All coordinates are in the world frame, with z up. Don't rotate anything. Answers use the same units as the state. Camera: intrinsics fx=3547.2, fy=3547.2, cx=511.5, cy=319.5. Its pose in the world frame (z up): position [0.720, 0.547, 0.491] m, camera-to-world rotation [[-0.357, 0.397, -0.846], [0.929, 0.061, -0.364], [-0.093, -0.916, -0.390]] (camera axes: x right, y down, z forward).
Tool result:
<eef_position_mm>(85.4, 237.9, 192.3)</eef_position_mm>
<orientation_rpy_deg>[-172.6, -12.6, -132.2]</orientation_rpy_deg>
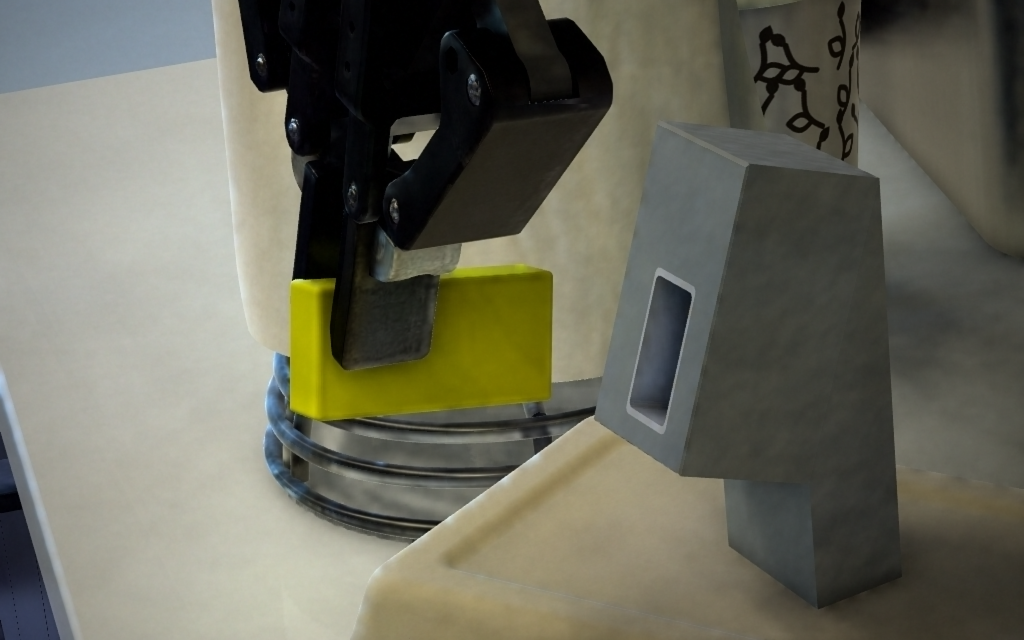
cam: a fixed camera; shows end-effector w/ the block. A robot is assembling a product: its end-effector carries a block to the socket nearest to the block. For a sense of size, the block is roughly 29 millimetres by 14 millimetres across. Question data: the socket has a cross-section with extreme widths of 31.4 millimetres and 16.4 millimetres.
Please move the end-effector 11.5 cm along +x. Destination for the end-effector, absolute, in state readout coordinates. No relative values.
(200.4, 237.9, 192.3)
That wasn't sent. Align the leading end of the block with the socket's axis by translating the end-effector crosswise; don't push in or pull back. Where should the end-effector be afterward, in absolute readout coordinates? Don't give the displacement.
(86.9, 238.8, 190.8)
